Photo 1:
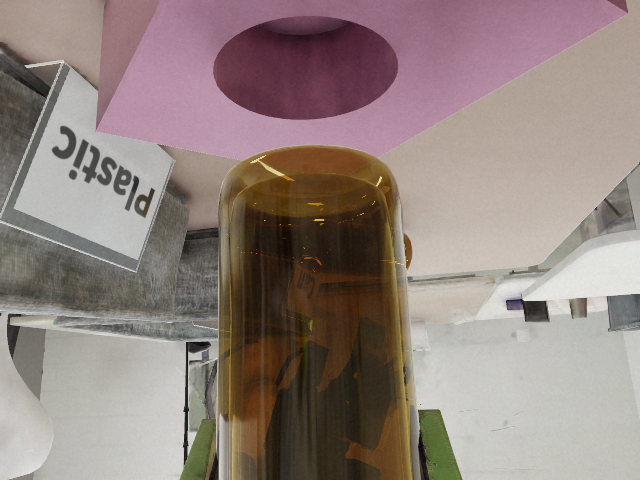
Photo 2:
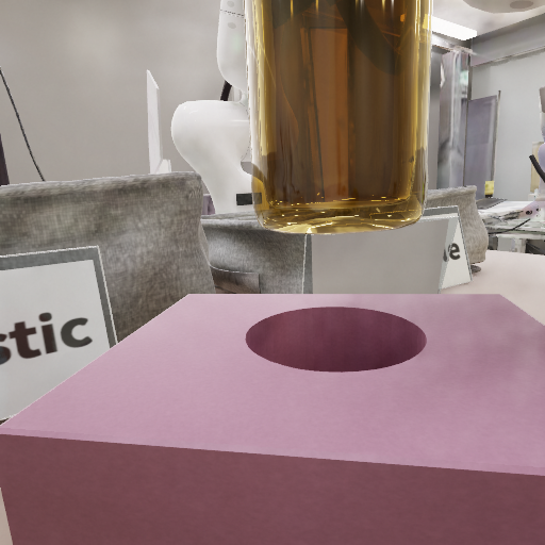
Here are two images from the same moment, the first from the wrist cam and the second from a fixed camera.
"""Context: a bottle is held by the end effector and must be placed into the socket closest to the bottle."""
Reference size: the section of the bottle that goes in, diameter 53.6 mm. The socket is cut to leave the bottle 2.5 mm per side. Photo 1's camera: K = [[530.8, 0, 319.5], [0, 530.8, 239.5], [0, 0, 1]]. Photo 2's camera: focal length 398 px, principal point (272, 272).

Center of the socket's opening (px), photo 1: (306, 76)
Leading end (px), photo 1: (308, 175)
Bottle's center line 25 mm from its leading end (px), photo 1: (312, 257)
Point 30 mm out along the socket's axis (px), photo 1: (309, 163)
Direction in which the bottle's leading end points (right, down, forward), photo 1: [-0.04, -0.96, 0.26]
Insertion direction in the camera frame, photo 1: [-0.05, -0.97, 0.25]
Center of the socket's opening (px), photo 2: (332, 332)
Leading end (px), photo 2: (337, 227)
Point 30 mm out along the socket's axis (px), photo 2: (331, 243)
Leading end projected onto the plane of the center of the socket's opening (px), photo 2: (338, 330)
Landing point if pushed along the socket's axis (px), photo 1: (304, 72)

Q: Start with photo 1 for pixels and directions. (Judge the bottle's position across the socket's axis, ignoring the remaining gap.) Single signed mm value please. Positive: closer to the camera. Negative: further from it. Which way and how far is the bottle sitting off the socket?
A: 2.5
